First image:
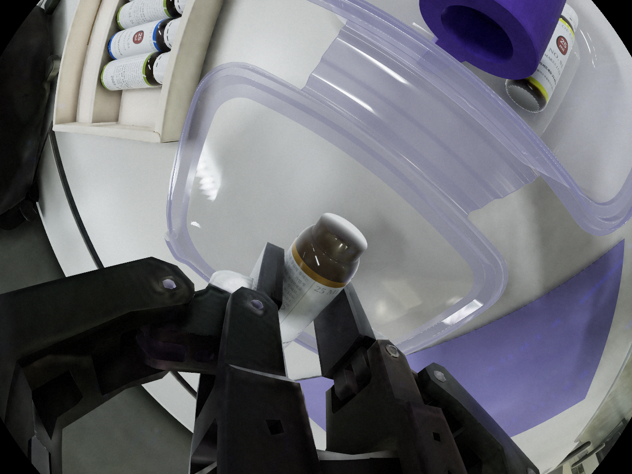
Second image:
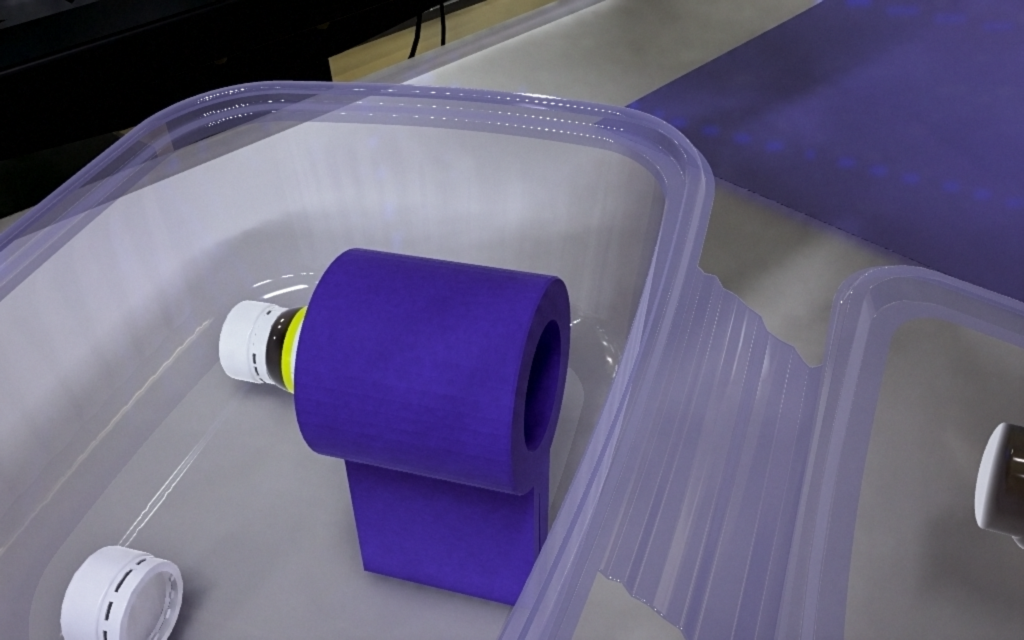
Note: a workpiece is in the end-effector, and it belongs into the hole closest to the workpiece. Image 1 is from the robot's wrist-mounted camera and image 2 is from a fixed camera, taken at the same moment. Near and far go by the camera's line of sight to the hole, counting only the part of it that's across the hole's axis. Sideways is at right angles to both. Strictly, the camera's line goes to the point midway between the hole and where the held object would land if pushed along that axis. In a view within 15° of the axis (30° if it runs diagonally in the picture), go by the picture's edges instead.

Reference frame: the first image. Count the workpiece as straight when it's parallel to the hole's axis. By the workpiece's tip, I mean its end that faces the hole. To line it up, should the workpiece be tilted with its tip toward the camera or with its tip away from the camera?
Tilt it 5° with its tip away from the camera.
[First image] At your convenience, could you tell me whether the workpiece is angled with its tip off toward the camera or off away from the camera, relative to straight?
Toward
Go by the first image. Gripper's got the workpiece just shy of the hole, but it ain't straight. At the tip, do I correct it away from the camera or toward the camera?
Away
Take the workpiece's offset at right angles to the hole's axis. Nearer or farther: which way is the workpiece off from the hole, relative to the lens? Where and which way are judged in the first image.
Farther
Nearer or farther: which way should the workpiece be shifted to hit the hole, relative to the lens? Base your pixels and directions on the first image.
Nearer
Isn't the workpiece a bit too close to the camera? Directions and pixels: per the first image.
No
